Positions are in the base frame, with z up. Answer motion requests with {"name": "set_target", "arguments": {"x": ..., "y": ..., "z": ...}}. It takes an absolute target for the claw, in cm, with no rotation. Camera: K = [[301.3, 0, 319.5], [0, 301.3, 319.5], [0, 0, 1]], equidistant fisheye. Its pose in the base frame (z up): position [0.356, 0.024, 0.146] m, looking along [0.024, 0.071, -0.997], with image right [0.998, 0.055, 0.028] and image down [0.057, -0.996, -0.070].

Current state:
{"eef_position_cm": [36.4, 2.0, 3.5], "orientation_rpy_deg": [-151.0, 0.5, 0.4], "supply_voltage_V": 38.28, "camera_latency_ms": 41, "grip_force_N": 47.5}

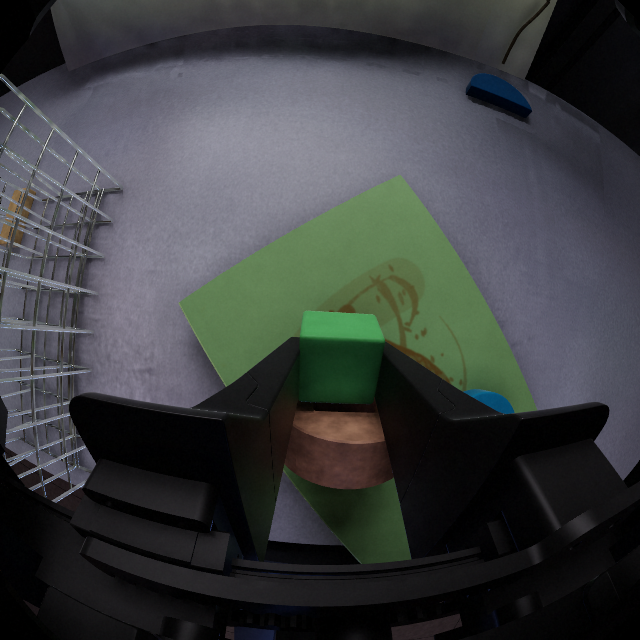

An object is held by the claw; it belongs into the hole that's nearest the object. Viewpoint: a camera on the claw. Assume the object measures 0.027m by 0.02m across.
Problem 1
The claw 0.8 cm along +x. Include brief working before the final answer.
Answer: Now at [36.4, 2.0, 3.5]
Move by [0.8, 0.0, 0.0]
x: 36.4 + 0.8 = 37.2
y: 2.0 + 0.0 = 2.0
z: 3.5 + 0.0 = 3.5
So: {"name": "set_target", "arguments": {"x": 37.2, "y": 2.0, "z": 3.5}}
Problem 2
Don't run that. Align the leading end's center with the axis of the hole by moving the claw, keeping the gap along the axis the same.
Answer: {"name": "set_target", "arguments": {"x": 37.0, "y": 2.1, "z": 3.2}}
